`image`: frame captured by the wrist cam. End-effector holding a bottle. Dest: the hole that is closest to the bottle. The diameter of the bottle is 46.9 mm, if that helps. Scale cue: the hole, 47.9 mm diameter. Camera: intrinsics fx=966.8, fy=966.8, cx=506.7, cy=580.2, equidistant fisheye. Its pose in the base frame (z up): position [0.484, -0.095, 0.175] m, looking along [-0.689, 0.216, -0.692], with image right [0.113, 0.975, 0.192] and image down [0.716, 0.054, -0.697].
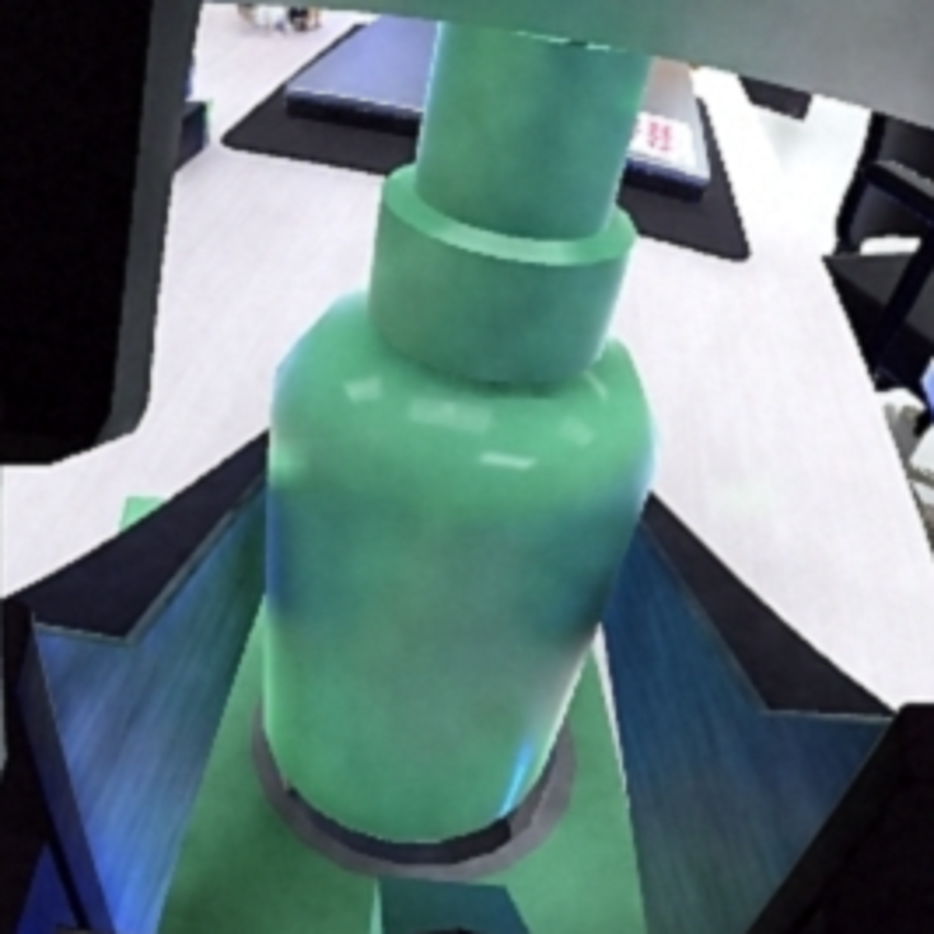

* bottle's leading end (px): (406, 725)
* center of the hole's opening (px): (416, 739)
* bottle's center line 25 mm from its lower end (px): (425, 625)
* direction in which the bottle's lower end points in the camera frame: [-0.19, 0.70, 0.69]
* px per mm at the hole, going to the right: 5.9
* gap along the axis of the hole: 0.0025 m
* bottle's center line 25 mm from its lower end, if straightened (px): (426, 626)
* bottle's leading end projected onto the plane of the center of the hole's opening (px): (405, 734)
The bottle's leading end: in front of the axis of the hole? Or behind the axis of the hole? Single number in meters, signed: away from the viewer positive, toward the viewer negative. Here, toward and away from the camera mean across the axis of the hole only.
0.0006
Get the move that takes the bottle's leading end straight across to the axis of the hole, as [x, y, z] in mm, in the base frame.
[1.0, 1.9, 0.0]
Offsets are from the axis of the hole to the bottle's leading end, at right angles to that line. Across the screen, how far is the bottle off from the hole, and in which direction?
2.0 mm to the left
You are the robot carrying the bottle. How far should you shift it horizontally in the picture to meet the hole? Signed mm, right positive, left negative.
+2.0 mm
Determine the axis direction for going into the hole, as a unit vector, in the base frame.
[0.00, 0.00, -1.00]
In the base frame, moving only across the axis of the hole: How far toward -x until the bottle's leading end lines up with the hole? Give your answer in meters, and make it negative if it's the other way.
-0.0010
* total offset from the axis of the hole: 0.0021 m
